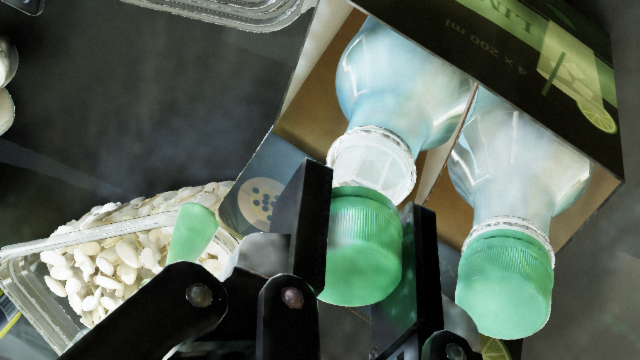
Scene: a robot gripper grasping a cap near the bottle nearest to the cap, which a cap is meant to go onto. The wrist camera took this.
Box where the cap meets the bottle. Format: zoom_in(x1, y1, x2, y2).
zoom_in(260, 90, 440, 270)
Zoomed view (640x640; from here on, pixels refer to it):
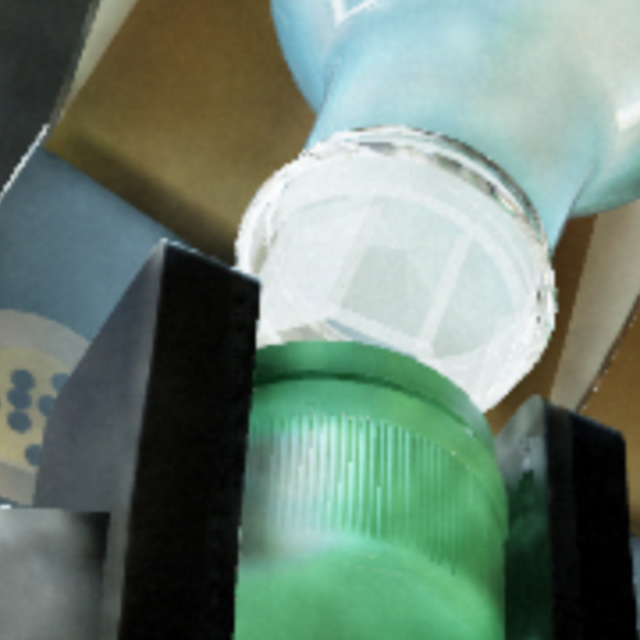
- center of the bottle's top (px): (337, 417)
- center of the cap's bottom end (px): (325, 459)
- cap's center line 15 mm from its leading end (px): (319, 621)
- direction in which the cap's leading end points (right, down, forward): [0.06, -0.69, 0.72]
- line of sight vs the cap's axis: 47 deg
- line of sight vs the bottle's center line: 41 deg
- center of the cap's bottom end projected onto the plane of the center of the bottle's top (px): (344, 413)
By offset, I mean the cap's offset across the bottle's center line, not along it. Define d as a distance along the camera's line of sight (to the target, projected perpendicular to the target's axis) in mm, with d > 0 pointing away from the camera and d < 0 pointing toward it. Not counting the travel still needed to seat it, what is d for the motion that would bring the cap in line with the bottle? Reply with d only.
1
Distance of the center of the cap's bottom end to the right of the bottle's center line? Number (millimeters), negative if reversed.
0
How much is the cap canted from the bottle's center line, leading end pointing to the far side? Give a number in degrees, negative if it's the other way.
-4
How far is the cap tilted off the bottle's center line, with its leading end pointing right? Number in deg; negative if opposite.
-15
